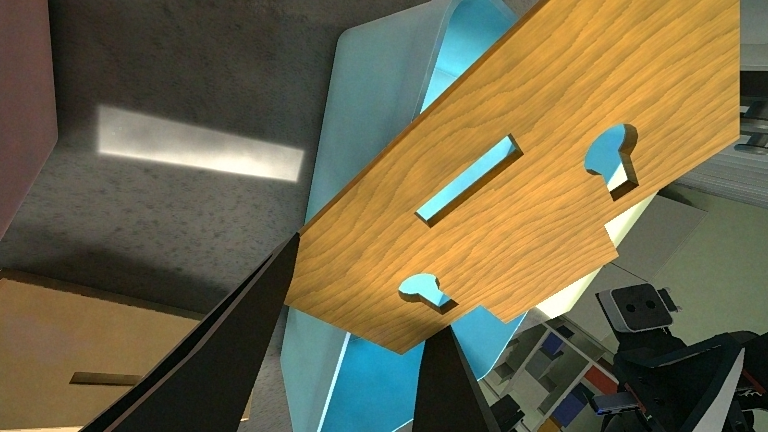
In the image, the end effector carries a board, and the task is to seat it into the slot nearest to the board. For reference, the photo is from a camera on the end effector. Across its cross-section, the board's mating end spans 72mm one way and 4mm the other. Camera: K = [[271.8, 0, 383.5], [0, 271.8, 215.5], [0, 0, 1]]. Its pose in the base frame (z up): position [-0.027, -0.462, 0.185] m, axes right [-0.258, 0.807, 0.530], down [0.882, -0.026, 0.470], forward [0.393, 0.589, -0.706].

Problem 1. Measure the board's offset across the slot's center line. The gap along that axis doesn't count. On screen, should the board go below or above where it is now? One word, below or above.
above

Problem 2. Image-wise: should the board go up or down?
Up

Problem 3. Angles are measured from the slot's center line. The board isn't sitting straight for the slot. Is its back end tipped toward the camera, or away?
Toward

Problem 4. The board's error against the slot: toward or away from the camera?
Toward

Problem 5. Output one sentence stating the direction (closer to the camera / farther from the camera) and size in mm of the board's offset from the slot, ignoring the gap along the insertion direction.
The board is 2.6 mm closer to the camera.

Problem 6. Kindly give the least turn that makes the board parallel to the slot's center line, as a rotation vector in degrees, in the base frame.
[4, 12, -7]

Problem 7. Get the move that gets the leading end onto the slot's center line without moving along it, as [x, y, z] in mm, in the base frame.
[0.5, 2.2, -1.6]

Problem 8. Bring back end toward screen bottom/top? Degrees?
Toward screen bottom, 14°

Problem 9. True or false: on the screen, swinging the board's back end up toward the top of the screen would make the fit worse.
True

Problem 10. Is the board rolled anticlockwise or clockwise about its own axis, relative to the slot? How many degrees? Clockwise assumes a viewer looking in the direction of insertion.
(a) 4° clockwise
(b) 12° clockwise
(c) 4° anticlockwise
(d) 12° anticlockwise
b

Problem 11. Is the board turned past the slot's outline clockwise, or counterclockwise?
clockwise

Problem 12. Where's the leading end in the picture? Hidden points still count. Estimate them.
(338, 323)

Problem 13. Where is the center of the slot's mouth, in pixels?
(165, 382)

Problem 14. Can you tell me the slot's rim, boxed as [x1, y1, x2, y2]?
[68, 371, 230, 389]

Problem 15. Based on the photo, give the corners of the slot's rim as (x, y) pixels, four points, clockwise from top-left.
(75, 371), (230, 381), (228, 389), (68, 384)

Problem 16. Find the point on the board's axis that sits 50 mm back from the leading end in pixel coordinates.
(445, 242)

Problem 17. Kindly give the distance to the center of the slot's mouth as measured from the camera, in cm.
20.0 cm

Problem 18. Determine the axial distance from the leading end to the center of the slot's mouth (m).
0.1142 m

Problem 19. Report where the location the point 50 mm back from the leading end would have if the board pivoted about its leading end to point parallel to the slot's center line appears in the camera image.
(467, 278)

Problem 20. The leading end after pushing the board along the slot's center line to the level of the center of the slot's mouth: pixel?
(159, 386)

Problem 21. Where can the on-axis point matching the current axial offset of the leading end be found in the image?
(341, 319)
